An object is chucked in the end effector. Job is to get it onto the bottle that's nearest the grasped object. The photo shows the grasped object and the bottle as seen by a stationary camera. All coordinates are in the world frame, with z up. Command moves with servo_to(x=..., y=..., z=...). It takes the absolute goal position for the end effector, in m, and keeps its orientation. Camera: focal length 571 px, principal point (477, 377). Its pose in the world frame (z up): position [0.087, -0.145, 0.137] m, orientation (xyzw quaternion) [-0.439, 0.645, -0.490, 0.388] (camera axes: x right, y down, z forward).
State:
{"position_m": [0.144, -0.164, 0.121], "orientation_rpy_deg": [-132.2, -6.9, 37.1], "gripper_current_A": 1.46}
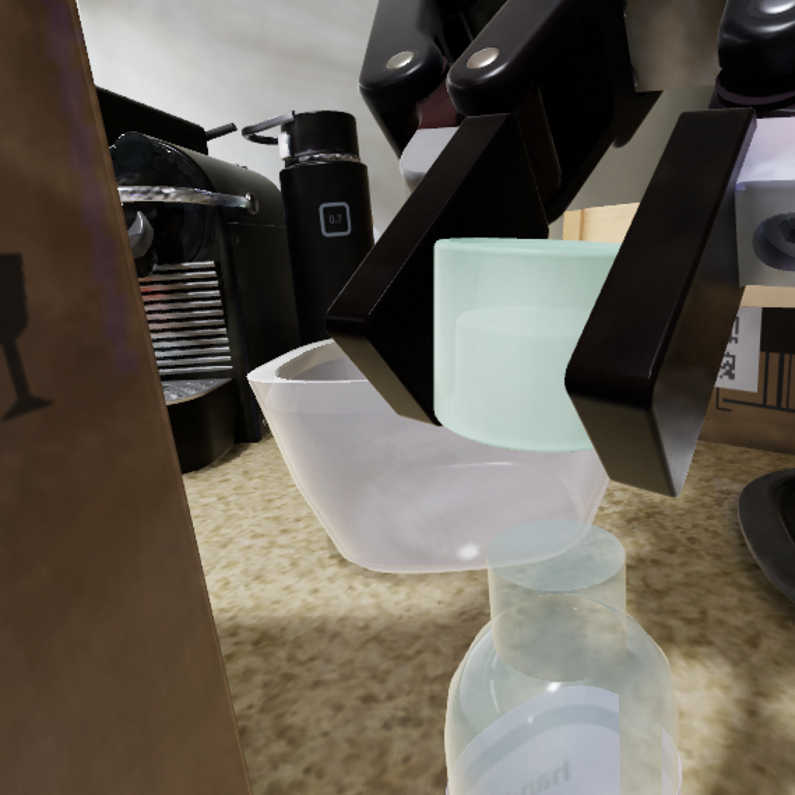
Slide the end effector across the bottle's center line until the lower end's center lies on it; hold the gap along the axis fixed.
servo_to(x=0.148, y=-0.168, z=0.121)
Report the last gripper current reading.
1.46 A
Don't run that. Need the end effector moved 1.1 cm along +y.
servo_to(x=0.144, y=-0.153, z=0.121)
